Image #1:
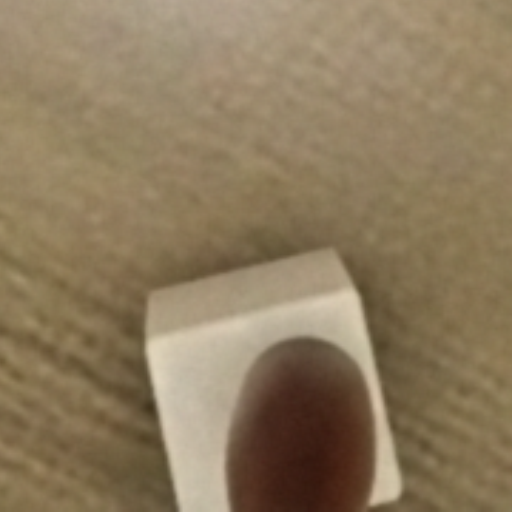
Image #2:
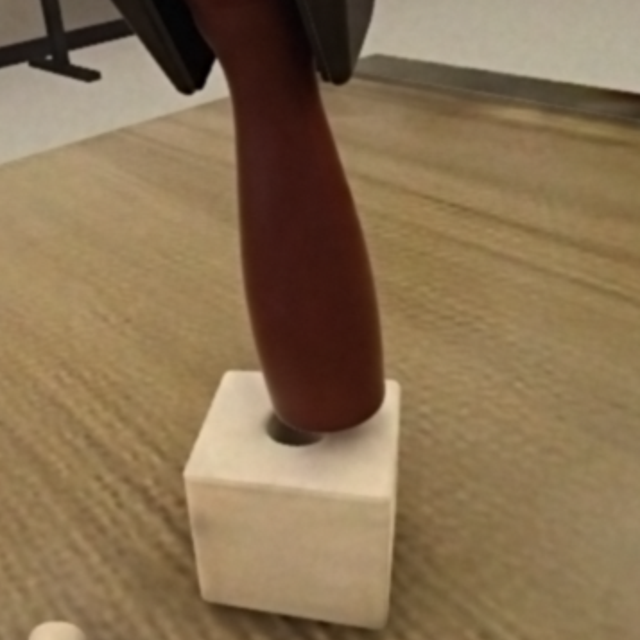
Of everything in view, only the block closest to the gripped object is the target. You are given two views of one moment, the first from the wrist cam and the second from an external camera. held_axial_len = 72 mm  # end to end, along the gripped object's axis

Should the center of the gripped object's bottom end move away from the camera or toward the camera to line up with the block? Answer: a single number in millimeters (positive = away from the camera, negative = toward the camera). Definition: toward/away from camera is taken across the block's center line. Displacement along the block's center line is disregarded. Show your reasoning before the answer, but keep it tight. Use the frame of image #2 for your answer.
Image #2: leading end at (328, 399), block at (297, 423)
Image #1: leading end at (304, 399), block at (274, 419)
Let g be the gap along the axis, d the offset away from image #2's camera, and s the offset to the right in image #2
s ≈ 4.9 mm
In image #2 it looks 3.5 mm out along the axis: 0.79 g + 0.61 d - 0.02 s = 3.5
In image #1 it looks -1.6 mm out along the axis: 0.31 g - 0.94 d - 0.15 s = -1.6
Solving: g = 3.1 mm, d = 1.9 mm
Answer: -1.9
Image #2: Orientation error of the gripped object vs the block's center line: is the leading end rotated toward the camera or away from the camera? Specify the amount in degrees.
1 degree away
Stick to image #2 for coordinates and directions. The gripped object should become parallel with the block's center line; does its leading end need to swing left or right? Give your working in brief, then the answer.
Leading end at (328, 399)
50 mm back along its center line: (279, 74)
If it were straight, that would be at (322, 66)
The difference has a component of 43.4 px left
At about 8.36 px/mm, that's 43.4 / 8.36 = 5.2 mm
Its rear end leans asin(5.2 / 50) = 6° that way, so its leading end points right
Answer: Left
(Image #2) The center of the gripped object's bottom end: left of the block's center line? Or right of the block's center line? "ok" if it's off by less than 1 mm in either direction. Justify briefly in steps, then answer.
Leading end at (328, 399), block at (297, 423)
Gap along the axis ≈ 3.0 mm
Pushed straight on, it lands at (328, 415)
Its miss has a component of 31.7 px right
Scale that way ≈ 6.47 px/mm
Offset = 31.7 / 6.47 = 4.9 mm
Answer: Right
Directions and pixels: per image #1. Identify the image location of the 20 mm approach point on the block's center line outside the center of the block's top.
(285, 472)
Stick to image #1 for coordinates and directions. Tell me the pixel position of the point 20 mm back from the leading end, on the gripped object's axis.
(304, 459)
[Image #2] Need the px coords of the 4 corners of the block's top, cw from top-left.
(224, 366), (401, 377), (390, 497), (179, 475)
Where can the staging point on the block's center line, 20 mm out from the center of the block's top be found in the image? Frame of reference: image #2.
(292, 312)
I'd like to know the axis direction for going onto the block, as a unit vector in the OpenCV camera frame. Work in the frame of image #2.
[0.11, 0.84, 0.53]
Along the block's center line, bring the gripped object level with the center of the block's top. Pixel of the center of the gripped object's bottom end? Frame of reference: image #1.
(302, 392)
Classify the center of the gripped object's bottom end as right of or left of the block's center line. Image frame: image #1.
Right
